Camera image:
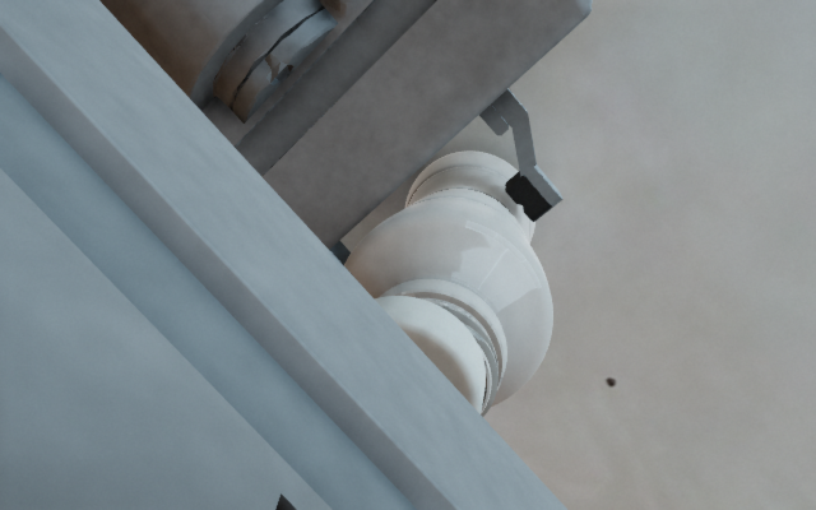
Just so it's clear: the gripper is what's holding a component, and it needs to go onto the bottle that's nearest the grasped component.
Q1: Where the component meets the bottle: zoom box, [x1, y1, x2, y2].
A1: [200, 160, 550, 510]
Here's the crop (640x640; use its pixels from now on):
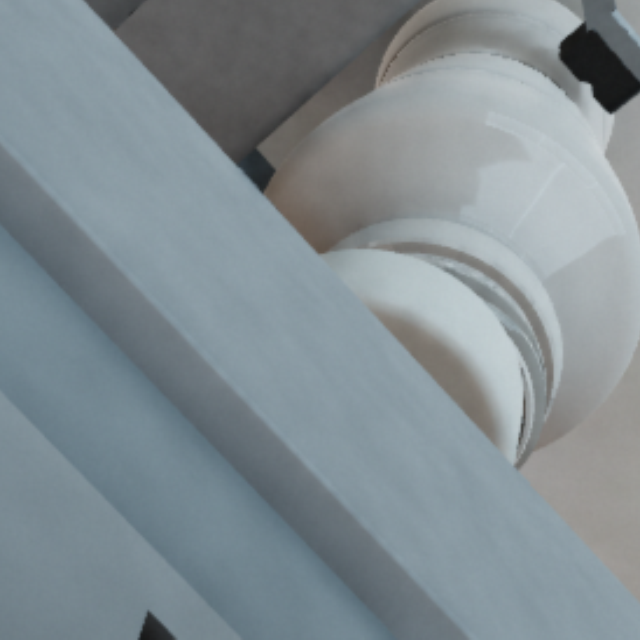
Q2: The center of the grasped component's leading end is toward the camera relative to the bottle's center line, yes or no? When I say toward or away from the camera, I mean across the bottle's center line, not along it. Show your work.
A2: Leading end at (372,387), bottle at (406,404)
Gap along the axis ≈ 3.2 mm
Pushed straight on, it lands at (376,376)
Its miss has a component of 17.9 px toward the camera
Scale that way ≈ 6.67 px/mm
Offset = 17.9 / 6.67 = 2.7 mm
So: Yes
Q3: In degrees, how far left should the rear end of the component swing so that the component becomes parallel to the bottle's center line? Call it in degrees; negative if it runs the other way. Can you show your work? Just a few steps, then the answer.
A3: Leading end at (372,387)
10 mm back along its center line: (357,426)
If it were straight, that would be at (358,427)
The difference has a component of 1.5 px left
At about 8.32 px/mm, that's 1.5 / 8.32 = 0.2 mm
Its rear end leans asin(0.2 / 10) = 1° that way, so its leading end points right
So: -1
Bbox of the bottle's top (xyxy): [283, 288, 534, 513]
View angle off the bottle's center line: 30°
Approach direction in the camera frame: [0.16, -0.30, 0.94]
